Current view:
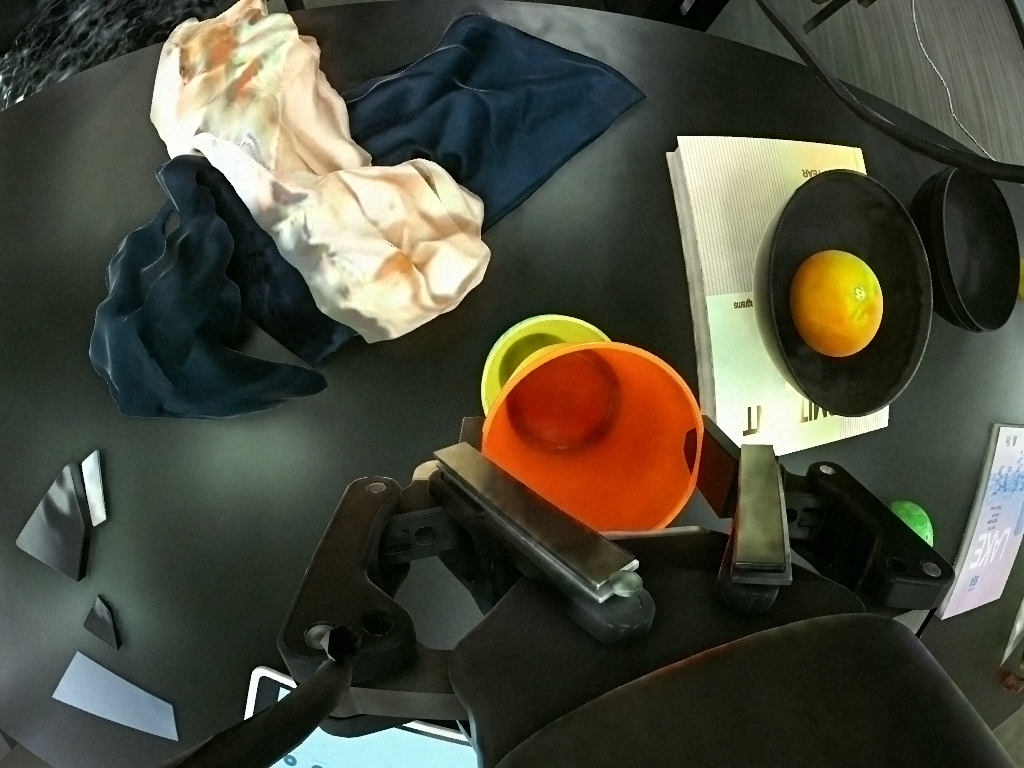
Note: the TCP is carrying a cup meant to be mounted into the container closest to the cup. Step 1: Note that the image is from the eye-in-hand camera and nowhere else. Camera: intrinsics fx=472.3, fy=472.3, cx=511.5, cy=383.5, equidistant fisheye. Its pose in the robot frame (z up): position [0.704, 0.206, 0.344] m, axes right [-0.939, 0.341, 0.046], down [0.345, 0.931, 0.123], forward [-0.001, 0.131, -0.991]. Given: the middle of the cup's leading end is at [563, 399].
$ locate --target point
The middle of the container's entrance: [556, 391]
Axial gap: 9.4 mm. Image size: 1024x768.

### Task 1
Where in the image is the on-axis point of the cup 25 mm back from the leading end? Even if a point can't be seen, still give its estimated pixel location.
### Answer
[570, 412]
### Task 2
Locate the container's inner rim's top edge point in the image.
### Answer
[557, 319]
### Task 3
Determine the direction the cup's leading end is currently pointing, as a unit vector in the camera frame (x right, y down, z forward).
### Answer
[-0.03, -0.20, 0.98]
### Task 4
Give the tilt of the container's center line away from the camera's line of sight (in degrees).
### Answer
11.3
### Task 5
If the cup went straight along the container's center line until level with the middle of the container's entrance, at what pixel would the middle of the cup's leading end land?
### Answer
[560, 396]
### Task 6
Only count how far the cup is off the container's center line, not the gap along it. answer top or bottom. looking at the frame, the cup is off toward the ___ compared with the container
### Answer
bottom
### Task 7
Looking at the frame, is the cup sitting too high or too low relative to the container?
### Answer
Too low
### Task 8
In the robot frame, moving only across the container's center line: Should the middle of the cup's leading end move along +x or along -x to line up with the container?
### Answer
+x
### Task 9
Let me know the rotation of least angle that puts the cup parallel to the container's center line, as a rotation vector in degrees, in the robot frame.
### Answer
[4, -3, 0]
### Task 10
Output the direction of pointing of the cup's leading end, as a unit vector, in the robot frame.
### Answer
[-0.05, -0.07, -1.00]
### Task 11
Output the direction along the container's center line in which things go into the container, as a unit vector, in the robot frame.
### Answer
[0.00, 0.00, -1.00]
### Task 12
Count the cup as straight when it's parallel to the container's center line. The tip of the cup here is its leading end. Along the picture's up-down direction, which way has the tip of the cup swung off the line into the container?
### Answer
Upward
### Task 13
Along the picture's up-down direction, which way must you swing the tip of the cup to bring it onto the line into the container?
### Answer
Downward
